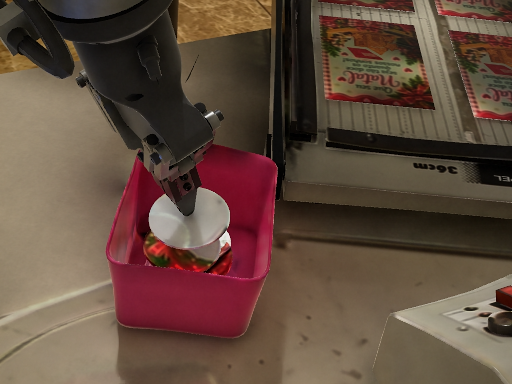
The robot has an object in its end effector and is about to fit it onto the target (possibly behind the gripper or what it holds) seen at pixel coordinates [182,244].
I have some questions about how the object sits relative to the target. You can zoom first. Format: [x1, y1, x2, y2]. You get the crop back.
[120, 170, 290, 340]
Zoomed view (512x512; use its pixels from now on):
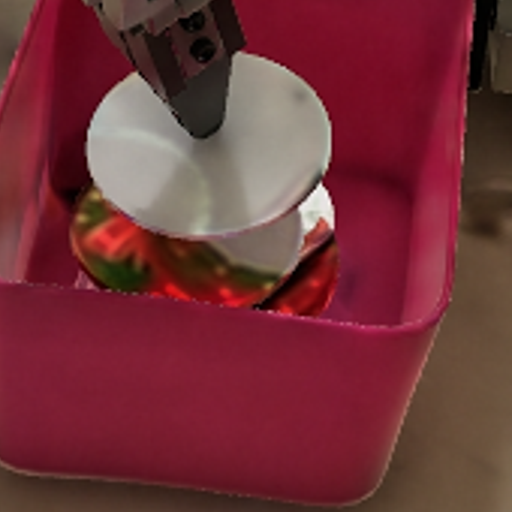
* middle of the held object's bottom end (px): [209, 145]
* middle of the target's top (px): [187, 223]
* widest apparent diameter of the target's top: 234 px
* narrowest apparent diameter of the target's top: 165 px
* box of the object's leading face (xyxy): [87, 57, 331, 240]
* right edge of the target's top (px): [304, 230]
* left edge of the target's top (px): [68, 216]
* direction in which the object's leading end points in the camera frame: [-0.01, 0.68, 0.73]
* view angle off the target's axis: 45°
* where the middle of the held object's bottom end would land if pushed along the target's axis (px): [203, 242]
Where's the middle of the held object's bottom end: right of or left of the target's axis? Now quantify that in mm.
3.8 mm right
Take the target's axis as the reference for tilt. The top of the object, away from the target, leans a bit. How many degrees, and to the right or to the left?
5° to the left
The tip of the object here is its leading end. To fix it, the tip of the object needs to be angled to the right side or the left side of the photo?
It needs to be angled to the left side.
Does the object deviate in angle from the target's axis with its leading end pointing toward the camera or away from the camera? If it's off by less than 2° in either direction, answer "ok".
away
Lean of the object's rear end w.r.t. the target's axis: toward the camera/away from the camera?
toward
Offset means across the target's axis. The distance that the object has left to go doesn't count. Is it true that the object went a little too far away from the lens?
No
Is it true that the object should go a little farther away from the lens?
Yes
